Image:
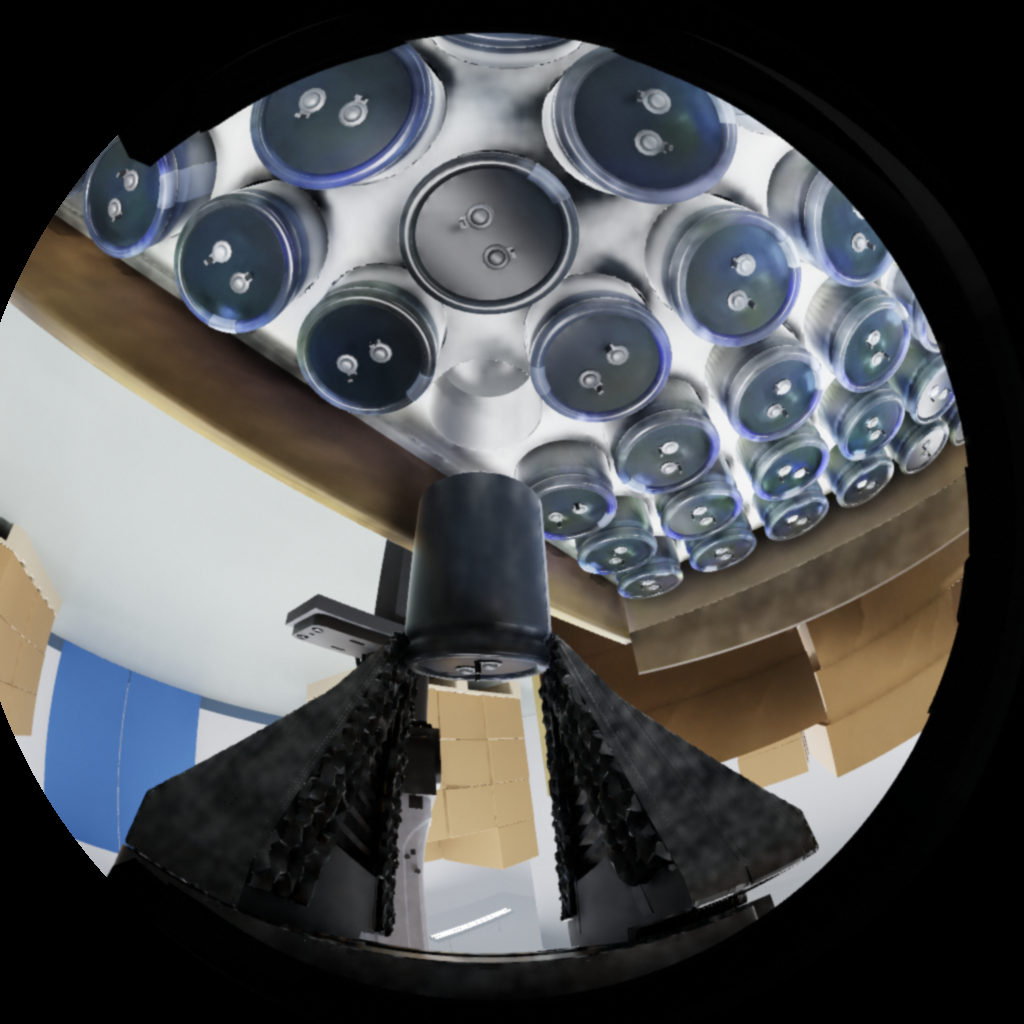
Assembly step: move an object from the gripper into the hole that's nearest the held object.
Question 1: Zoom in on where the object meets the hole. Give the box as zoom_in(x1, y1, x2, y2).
zoom_in(300, 140, 830, 670)
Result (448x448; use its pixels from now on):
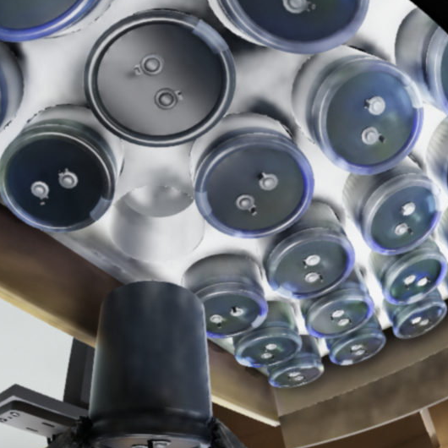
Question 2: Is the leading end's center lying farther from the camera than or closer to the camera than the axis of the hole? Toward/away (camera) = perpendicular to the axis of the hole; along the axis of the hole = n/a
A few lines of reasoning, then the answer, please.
Leading end at (152, 311), hole at (156, 227)
Gap along the axis ≈ 31.5 mm
Pushed straight in, it lands at (155, 253)
Its miss has a component of 25.5 px farther from the camera
Scale that way ≈ 1.8 px/mm
Offset = 25.5 / 1.8 = 14.2 mm
Answer: Farther
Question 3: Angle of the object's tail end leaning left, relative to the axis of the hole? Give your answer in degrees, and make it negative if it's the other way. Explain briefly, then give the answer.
Leading end at (152, 311)
30 mm back along its center line: (150, 387)
If it were straight, that would be at (150, 386)
The difference has a component of 0.8 px right
At about 3.11 px/mm, that's 0.8 / 3.11 = 0.3 mm
Its tail end leans asin(0.3 / 30) = 1° that way, so its leading end points left
Answer: -1
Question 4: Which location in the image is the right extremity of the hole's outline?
(205, 230)
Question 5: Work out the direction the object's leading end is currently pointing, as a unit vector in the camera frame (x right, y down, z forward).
[-0.03, -0.83, 0.56]
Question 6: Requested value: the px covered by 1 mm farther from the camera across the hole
1.9
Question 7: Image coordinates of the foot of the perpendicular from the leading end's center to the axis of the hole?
(153, 286)
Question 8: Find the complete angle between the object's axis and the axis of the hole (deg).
2
